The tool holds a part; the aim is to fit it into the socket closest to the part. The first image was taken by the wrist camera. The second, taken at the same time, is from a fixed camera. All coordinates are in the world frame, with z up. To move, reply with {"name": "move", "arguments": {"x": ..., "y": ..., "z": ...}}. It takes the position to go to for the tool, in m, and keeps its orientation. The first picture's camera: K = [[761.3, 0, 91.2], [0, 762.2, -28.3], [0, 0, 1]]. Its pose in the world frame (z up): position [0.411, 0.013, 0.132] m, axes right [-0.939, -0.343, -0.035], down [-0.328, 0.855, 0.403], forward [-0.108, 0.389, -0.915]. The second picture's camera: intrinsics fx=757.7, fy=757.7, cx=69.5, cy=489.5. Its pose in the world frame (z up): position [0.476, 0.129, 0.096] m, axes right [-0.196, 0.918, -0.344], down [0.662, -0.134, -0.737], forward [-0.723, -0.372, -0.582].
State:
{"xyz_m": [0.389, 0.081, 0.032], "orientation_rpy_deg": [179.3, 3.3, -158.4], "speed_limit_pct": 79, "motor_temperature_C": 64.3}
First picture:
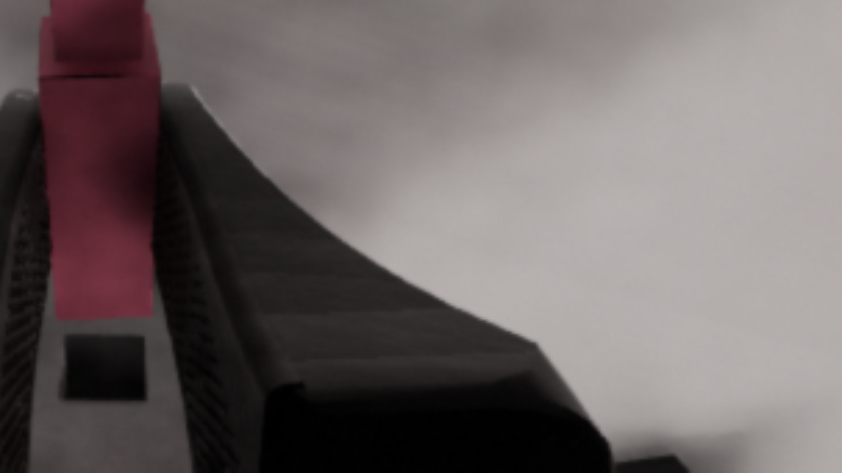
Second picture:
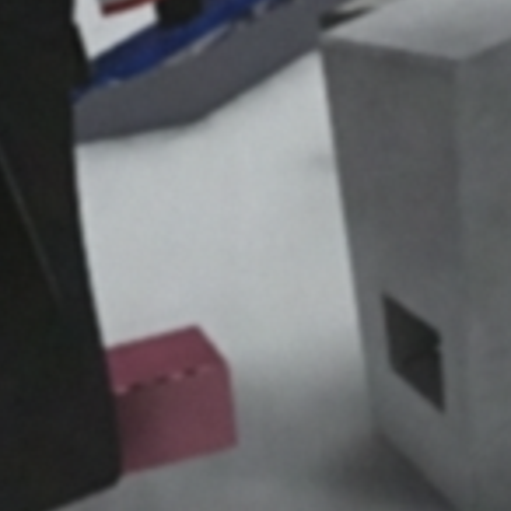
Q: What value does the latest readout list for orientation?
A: [179.3, 3.3, -158.4]
